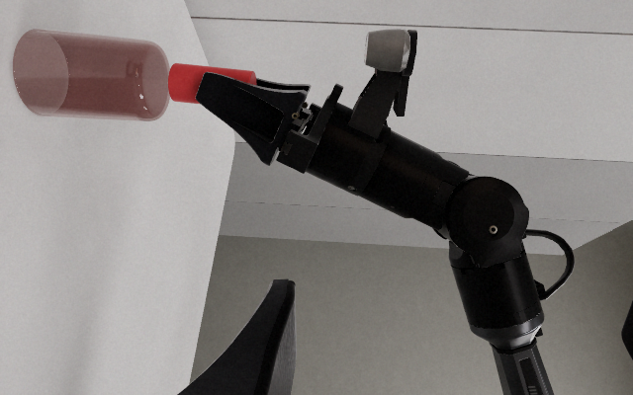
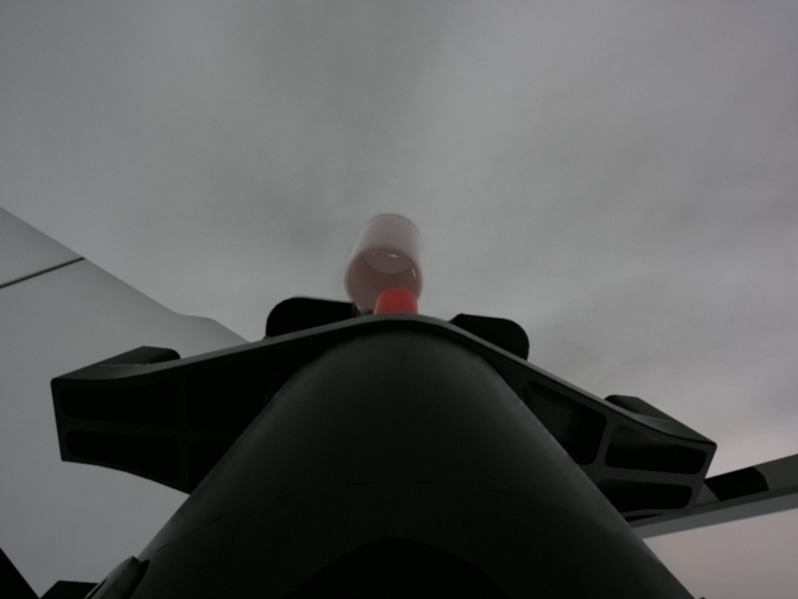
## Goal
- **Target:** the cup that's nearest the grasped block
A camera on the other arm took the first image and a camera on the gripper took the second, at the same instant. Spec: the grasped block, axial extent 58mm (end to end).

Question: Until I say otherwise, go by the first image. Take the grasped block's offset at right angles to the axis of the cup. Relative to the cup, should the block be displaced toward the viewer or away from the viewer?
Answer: Away from the viewer

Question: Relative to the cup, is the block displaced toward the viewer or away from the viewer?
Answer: Toward the viewer

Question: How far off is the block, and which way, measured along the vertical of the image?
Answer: 1.1 mm toward the top
